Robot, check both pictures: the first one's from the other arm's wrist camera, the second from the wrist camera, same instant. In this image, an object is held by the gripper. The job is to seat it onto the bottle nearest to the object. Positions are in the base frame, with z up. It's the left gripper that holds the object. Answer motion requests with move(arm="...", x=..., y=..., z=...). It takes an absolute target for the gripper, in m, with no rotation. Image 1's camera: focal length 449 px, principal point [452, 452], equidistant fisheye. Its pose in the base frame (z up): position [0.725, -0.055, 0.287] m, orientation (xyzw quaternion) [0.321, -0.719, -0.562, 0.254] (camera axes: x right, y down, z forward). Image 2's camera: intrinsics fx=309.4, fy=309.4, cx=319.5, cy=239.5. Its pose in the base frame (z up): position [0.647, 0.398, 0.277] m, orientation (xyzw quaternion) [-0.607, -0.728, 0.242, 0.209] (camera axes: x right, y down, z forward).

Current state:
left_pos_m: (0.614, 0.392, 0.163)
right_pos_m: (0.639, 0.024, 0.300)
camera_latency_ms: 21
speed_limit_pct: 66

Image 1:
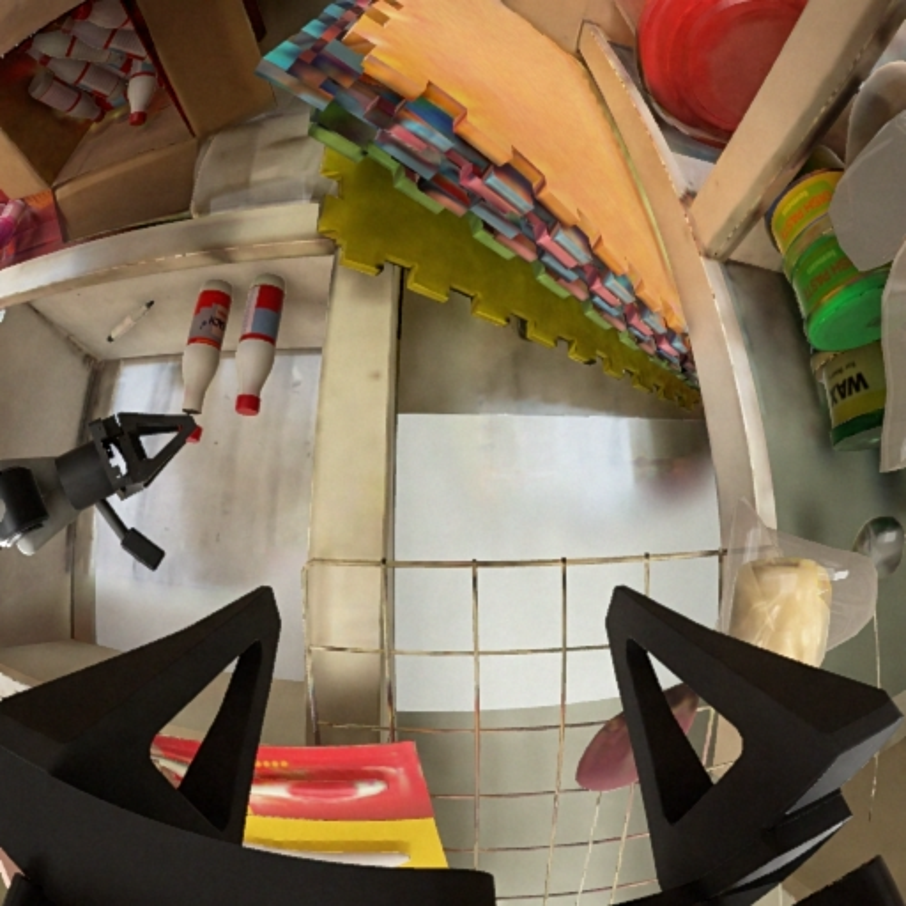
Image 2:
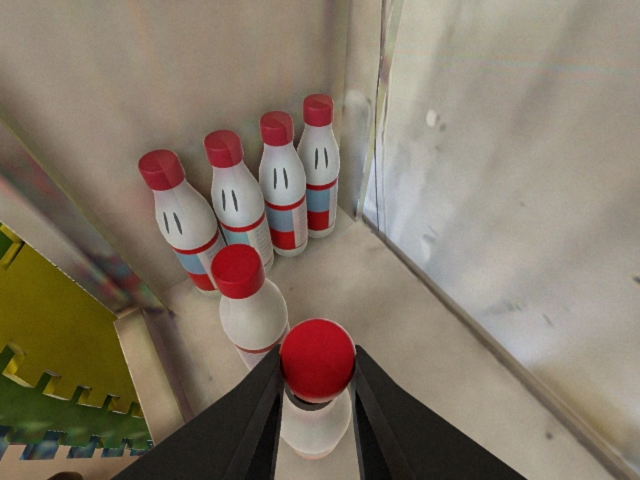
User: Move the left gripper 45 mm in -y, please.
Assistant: move(arm="left", x=0.614, y=0.347, z=0.163)
